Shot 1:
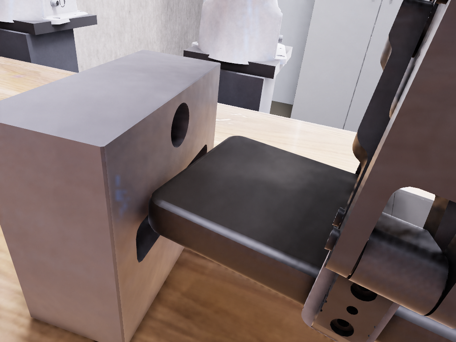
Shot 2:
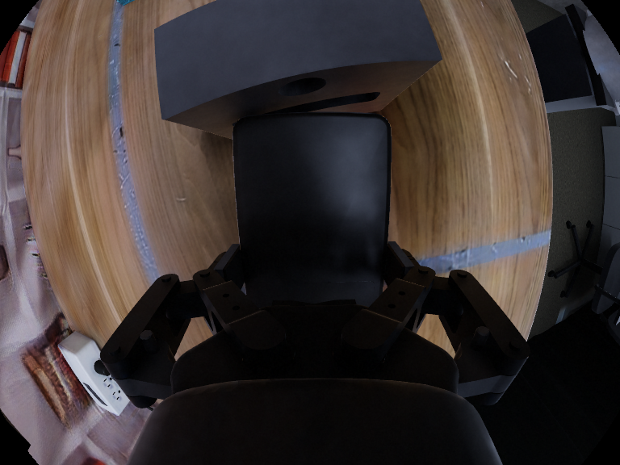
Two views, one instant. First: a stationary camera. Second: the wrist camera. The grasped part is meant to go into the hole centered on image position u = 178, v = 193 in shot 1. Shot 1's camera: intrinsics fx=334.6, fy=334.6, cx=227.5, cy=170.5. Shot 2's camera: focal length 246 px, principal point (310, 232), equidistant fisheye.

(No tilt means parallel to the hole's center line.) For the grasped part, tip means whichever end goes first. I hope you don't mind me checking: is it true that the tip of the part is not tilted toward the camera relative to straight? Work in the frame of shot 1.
Yes
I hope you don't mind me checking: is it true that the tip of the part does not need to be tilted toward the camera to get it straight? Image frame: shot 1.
No
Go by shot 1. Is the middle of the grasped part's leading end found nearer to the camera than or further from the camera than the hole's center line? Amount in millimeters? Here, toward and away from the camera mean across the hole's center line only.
7 mm nearer
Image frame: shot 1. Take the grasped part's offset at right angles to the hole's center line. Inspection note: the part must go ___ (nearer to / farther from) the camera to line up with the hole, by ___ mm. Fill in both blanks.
Farther from, 7 mm
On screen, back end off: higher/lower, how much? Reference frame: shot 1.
Lower, 7.7°
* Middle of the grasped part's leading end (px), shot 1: (194, 171)
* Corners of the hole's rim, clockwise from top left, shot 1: (207, 141), (205, 170), (137, 267), (135, 230)
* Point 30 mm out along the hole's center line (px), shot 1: (232, 207)
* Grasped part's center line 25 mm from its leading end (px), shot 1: (237, 188)
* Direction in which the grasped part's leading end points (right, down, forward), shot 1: [-0.88, -0.34, 0.34]
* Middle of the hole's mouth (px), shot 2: (306, 108)
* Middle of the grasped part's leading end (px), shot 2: (311, 113)
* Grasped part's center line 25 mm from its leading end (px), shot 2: (312, 159)
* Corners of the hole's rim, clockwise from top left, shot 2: (229, 124), (382, 91), (374, 100), (240, 129)
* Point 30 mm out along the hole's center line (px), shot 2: (317, 155)
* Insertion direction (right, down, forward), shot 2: [-0.21, -0.95, -0.25]
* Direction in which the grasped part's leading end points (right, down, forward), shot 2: [-0.02, -0.96, -0.28]
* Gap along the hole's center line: 7 mm
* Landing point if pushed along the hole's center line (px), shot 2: (308, 100)
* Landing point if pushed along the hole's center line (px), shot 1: (180, 168)
